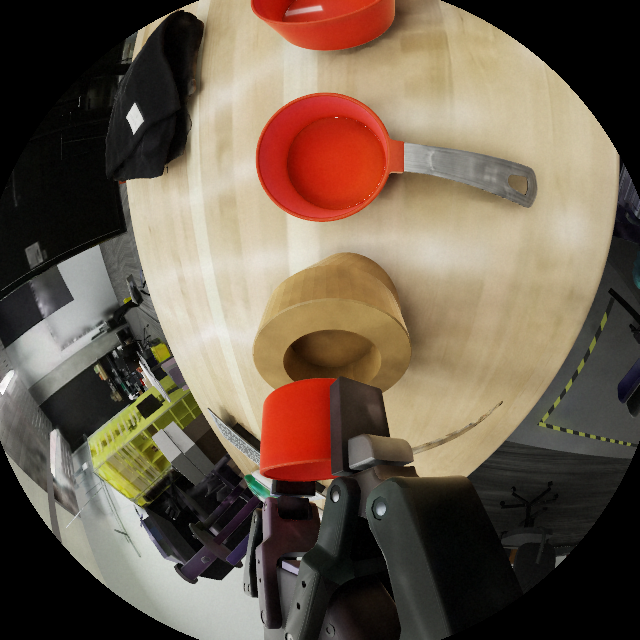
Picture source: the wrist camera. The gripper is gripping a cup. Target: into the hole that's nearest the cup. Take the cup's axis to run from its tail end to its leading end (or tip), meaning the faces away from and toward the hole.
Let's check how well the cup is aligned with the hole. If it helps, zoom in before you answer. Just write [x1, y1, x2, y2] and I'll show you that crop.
[200, 270, 450, 520]
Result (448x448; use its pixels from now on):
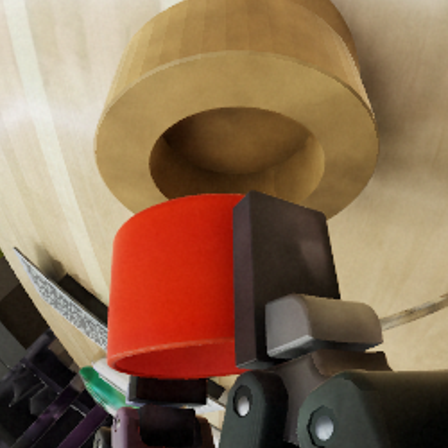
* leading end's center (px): (205, 238)
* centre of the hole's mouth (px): (237, 172)
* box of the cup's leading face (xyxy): [116, 189, 294, 271]
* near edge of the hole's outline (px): (240, 106)
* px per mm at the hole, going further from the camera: 2.1
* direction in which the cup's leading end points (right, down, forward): [-0.11, -0.68, 0.72]
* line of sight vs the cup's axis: 63.7 degrees
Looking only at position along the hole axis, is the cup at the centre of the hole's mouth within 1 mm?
no
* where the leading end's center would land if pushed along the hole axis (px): (208, 181)
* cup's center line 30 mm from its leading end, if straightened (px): (200, 341)
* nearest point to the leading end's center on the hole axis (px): (237, 230)
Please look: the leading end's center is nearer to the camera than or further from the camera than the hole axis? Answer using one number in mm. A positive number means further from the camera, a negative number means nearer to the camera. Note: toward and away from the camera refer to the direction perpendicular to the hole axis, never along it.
4.4
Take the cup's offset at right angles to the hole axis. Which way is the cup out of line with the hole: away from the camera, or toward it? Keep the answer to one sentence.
It is out of line away from the camera.
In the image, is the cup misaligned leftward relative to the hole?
Yes
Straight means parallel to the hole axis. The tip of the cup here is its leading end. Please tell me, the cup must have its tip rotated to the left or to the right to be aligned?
To the right.
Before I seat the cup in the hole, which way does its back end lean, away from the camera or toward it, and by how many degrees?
Away from the camera, by 4.2 degrees.
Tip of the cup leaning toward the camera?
Yes
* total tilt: 8.7 degrees
